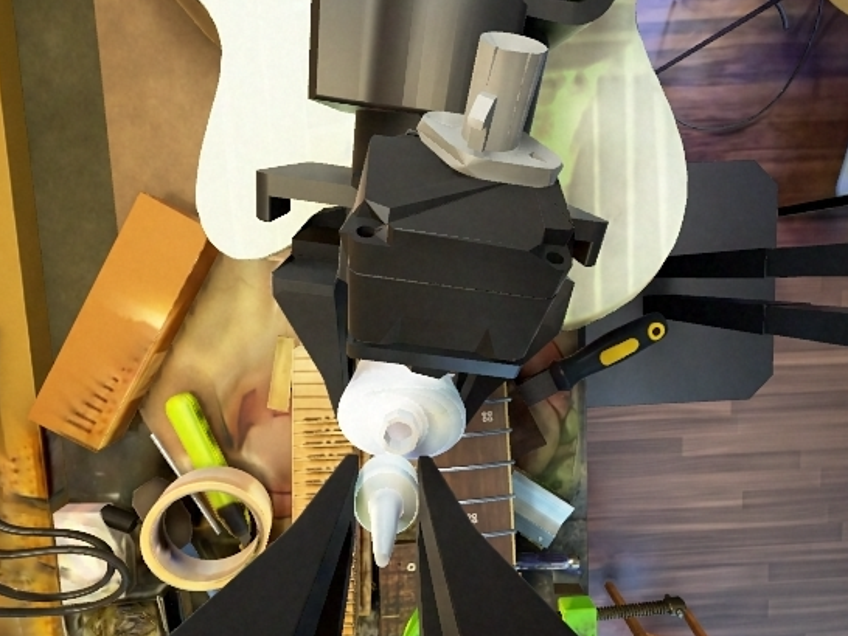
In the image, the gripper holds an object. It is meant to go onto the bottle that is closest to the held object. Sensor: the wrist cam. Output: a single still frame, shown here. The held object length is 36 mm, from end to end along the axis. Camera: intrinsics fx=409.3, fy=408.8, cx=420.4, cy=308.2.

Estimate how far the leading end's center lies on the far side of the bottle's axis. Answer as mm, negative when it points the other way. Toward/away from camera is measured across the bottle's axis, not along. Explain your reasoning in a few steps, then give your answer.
Leading end at (387, 485), bottle at (399, 436)
Gap along the axis ≈ 18.3 mm
Pushed straight on, it lands at (390, 455)
Its miss has a component of 19.4 px away from the camera
Scale that way ≈ 3.17 px/mm
Offset = 19.4 / 3.17 = 6.1 mm
So: 6.1
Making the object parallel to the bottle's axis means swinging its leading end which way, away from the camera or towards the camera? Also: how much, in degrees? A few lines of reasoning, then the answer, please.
If it were straight, the object would be seen about 28° from end-on
It's seen about 20° from end-on
Its back end leans 28 - 20 = 8° towards the camera, so its leading end points away from the camera
So: towards, 8°
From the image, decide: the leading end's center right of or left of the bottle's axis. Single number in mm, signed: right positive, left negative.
-2.1
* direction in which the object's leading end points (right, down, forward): [-0.05, 0.06, 1.00]
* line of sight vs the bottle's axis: 22°
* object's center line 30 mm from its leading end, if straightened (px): (379, 565)
